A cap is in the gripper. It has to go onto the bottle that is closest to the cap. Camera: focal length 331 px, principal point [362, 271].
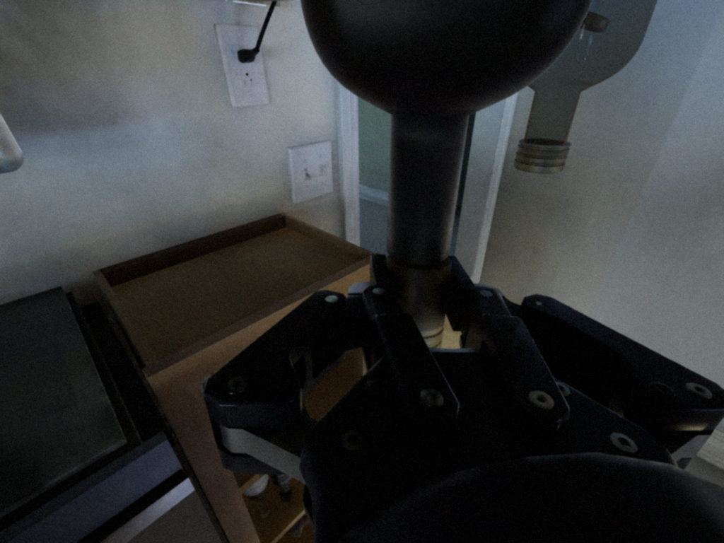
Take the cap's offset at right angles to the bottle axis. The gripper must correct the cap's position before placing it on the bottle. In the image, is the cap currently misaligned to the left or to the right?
To the right
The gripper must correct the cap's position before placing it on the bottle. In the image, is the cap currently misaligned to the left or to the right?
To the right
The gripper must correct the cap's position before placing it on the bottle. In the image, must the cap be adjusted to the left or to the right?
To the left
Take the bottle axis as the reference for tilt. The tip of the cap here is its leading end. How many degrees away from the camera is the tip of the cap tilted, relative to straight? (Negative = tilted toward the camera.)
12°
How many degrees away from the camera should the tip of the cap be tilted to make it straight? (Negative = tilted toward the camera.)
-12°
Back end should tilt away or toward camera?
away
